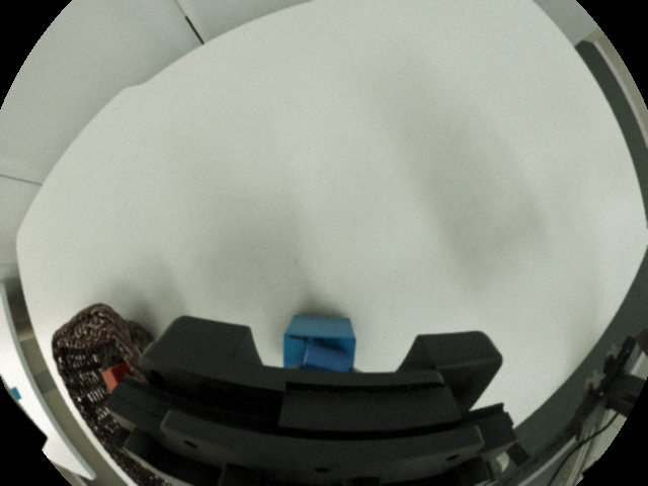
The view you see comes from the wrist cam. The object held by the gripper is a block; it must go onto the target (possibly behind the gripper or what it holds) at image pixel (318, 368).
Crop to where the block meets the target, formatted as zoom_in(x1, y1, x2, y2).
zoom_in(250, 290, 390, 430)
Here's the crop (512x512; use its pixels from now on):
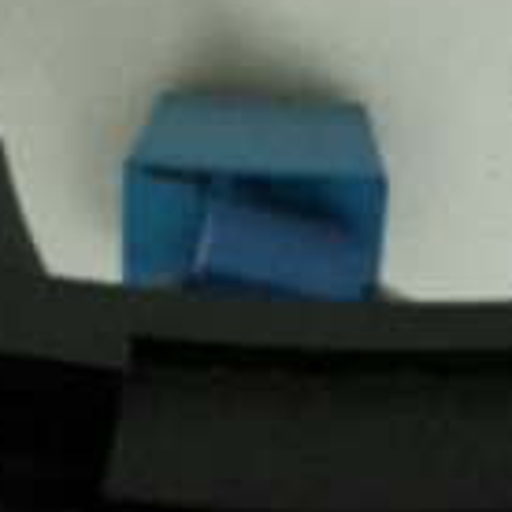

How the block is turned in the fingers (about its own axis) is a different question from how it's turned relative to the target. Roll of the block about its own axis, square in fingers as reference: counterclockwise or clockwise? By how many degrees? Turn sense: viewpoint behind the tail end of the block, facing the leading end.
clockwise, 12°

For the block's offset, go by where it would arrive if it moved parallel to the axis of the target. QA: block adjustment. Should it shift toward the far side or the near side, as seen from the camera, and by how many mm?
Far side, 2.4 mm

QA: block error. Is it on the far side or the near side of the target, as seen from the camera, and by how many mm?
Near side, 2.4 mm

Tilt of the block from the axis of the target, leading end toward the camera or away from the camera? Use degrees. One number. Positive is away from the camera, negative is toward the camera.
-1

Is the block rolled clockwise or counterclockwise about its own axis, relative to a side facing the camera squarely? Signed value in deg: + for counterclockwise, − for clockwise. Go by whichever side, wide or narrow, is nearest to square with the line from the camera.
-13

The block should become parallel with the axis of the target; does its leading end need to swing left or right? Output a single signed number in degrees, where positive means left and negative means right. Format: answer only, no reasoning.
0

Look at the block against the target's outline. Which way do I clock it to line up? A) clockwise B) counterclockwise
B

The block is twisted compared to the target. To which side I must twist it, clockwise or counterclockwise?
Counterclockwise
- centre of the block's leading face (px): [271, 278]
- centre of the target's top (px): [248, 286]
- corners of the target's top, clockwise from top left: [120, 161], [390, 177], [367, 391], [120, 375]
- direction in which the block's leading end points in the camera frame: [0.02, 0.00, 1.00]
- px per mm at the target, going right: 5.2
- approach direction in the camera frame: [0.02, 0.01, 1.00]
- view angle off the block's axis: 29°
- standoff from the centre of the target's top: 0.4 mm
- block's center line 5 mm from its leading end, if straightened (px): [270, 290]
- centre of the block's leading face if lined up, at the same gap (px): [248, 287]
